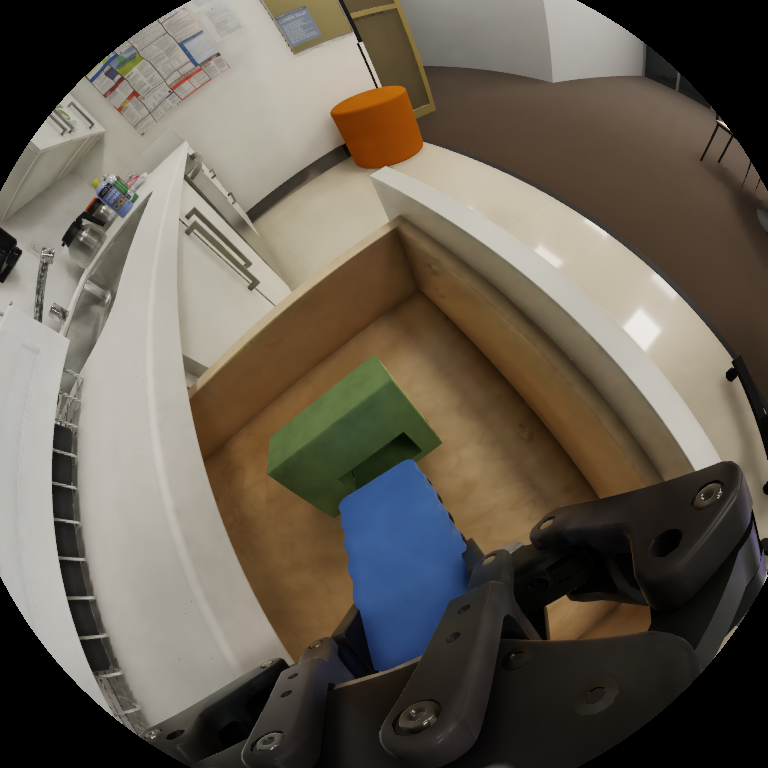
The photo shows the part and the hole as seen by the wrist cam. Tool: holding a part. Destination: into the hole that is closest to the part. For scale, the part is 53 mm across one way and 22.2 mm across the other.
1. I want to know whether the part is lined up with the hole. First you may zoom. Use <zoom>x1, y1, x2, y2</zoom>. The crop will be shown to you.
<zoom>250, 400, 540, 690</zoom>
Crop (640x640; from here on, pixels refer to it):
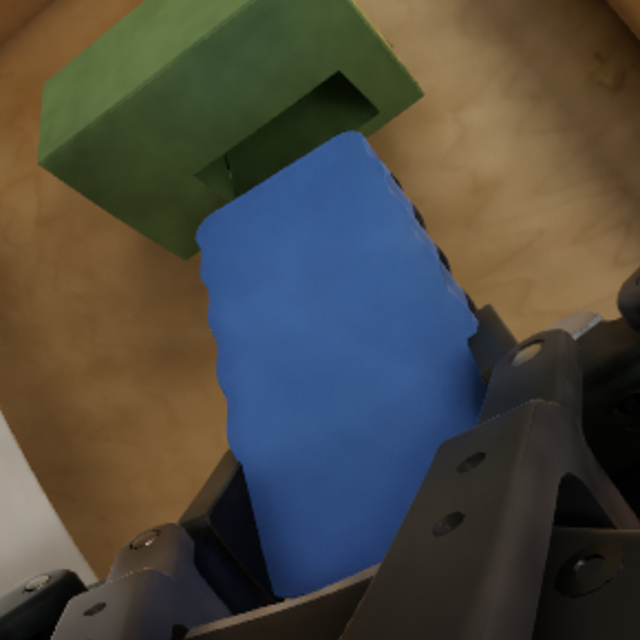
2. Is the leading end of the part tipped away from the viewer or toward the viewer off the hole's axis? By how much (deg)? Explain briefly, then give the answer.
Leading end at [294, 198]
50 mm back along its center line: [343, 334]
If it were straight, that would be at [354, 351]
The difference has a component of 16.9 px toward the viewer
At about 2.03 px/mm, that's 16.9 / 2.03 = 8.3 mm
Its tail end leans asin(8.3 / 50) = 10° that way, so its leading end points away from the viewer
=> away, 10 degrees
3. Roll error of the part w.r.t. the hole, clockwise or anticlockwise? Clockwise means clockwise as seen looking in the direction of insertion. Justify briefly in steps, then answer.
Across its leading end, its midline runs from [224, 240] to [367, 152]
Matched to the hole, that would run from [229, 244] to [363, 147]
So it's rolled about 6° clockwise
=> clockwise
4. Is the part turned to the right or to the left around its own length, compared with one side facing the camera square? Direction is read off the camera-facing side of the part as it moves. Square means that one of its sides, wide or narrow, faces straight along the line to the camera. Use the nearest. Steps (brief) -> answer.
Across its leading end, its midline runs from [224, 240] to [367, 152]
Square to the camera, that would run from [213, 224] to [375, 170]
So it's rolled about 17° to the left
=> left
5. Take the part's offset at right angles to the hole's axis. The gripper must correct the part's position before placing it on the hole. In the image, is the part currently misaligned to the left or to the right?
To the left
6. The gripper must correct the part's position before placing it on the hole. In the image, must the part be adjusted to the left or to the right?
To the right
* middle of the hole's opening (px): [287, 144]
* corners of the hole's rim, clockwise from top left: [192, 175], [340, 68], [380, 112], [240, 210]
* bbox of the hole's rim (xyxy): [192, 68, 380, 210]
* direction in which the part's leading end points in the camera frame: [-0.21, -0.29, 0.93]
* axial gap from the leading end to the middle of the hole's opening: 21.1 mm
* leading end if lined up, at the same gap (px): [307, 194]
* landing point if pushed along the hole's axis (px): [276, 148]
